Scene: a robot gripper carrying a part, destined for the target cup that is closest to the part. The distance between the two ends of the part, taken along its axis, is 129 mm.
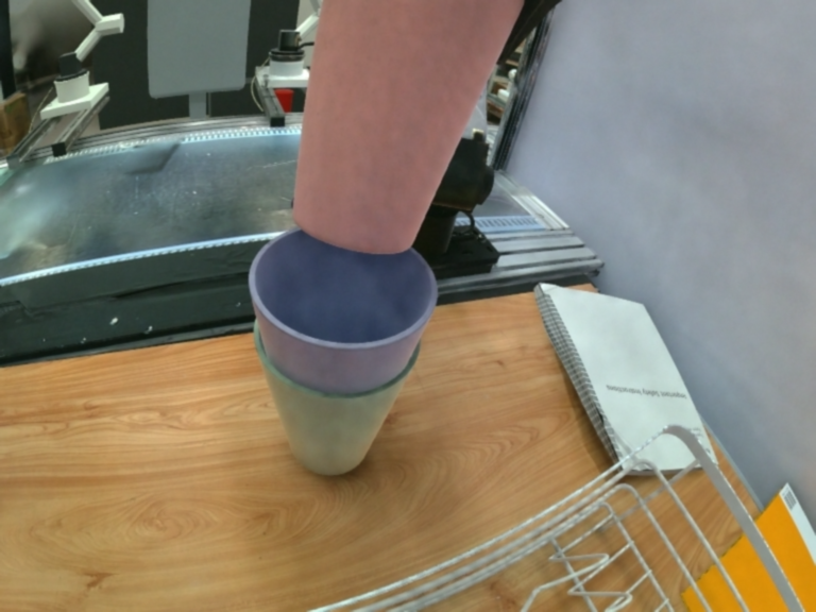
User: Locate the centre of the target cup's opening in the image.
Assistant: [344, 274]
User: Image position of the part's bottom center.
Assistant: [352, 229]
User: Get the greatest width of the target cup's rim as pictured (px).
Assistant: 177 px
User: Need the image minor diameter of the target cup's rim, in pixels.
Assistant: 116 px
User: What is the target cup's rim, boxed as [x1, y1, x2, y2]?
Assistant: [255, 225, 431, 343]
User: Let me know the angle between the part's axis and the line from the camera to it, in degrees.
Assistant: 72°
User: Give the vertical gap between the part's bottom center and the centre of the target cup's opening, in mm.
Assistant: 8.7 mm
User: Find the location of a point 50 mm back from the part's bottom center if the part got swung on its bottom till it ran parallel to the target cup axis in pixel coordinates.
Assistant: [366, 134]
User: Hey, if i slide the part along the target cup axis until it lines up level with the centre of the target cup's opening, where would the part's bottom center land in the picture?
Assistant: [350, 243]
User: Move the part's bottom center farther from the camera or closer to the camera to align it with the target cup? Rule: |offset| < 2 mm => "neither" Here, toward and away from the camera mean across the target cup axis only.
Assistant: closer
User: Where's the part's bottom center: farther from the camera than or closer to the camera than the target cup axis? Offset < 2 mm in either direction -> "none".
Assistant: farther
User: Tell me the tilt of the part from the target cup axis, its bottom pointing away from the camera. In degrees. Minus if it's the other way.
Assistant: -14
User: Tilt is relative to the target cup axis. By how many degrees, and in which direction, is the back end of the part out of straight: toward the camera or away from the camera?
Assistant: 14°, away from the camera
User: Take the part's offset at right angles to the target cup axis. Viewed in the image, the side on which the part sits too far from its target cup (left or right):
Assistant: Right
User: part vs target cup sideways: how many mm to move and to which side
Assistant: 1.2 mm, left
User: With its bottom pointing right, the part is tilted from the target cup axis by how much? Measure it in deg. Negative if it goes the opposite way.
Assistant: -7
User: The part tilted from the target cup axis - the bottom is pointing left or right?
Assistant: left
